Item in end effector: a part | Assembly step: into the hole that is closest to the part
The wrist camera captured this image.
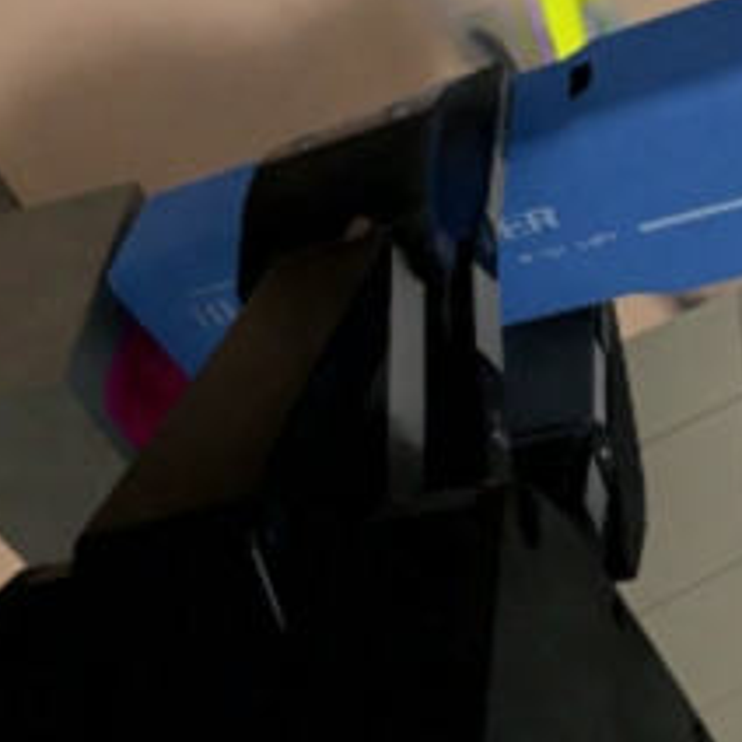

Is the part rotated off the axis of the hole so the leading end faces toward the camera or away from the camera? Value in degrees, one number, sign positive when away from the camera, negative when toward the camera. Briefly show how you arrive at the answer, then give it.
If it were straight, the part would be seen about 64° from end-on
It's seen about 54° from end-on
Its rear end leans 64 - 54 = 10° toward the camera, so its leading end points away from the camera
Answer: 10

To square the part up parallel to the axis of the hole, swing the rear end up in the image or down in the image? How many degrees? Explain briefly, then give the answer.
Leading end at [172, 297]
50 mm back along its center line: [400, 233]
If it were straight, that would be at [419, 242]
The difference has a component of 10.2 px up in the image
At about 5.54 px/mm, that's 10.2 / 5.54 = 1.8 mm
Its rear end leans asin(1.8 / 50) = 2° that way, so its leading end points down in the image
Answer: down, 2°

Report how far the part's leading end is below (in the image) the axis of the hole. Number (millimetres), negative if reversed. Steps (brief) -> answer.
Leading end at [172, 297], hole at [174, 409]
Gap along the axis ≈ 4.9 mm
Pushed straight in, it lands at [149, 302]
Its miss has a component of 109.6 px up in the image
Scale that way ≈ 5.19 px/mm
Offset = 109.6 / 5.19 = 21.1 mm
Answer: -21.1
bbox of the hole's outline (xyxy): [109, 293, 225, 525]
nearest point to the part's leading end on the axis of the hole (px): [196, 404]
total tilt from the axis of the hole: 11°
